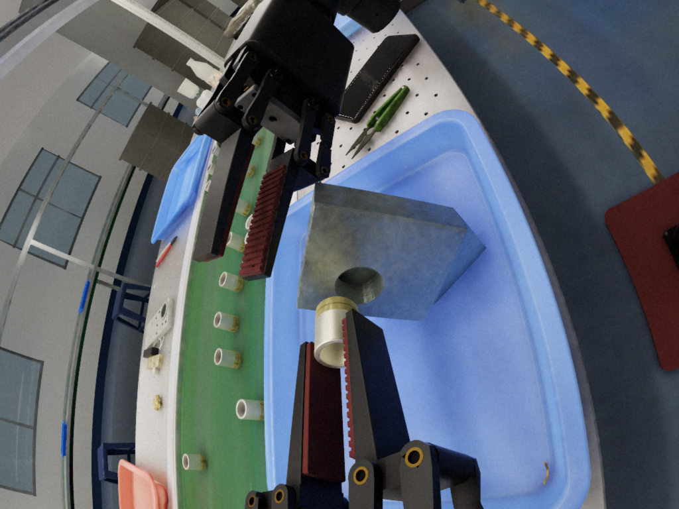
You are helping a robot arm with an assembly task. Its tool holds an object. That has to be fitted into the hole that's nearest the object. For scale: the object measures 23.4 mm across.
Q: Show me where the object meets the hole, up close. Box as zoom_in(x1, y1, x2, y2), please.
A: zoom_in(270, 230, 420, 380)
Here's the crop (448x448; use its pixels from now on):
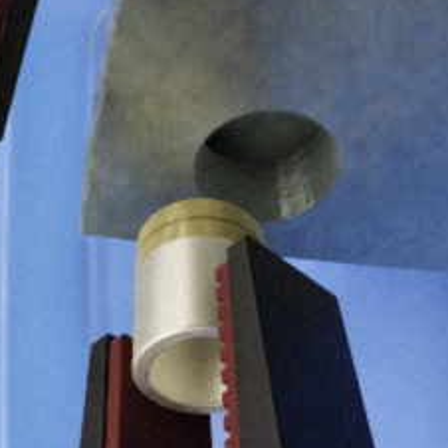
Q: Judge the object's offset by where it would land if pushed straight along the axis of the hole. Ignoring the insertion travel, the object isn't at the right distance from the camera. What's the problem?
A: It's too far from the camera.
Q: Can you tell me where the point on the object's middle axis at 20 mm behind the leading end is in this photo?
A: (203, 327)
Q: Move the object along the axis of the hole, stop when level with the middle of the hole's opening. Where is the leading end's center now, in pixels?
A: (198, 196)
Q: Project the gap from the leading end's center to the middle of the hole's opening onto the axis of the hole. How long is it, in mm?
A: 13.3 mm
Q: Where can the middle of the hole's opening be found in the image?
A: (267, 168)
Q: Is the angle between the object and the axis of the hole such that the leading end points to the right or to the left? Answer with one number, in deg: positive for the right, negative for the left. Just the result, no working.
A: 1
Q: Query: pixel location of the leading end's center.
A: (200, 245)
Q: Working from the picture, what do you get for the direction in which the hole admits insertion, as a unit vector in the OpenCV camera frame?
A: [-0.04, -0.58, 0.82]
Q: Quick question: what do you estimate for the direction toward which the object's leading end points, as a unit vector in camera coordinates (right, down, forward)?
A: [-0.03, -0.56, 0.83]
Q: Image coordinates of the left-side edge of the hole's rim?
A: (193, 175)
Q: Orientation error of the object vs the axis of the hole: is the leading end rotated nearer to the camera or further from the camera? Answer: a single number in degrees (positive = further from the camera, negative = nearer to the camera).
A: 1
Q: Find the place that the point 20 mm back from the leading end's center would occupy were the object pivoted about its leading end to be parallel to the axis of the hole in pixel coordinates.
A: (205, 328)
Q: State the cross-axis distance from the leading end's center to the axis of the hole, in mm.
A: 14.7 mm
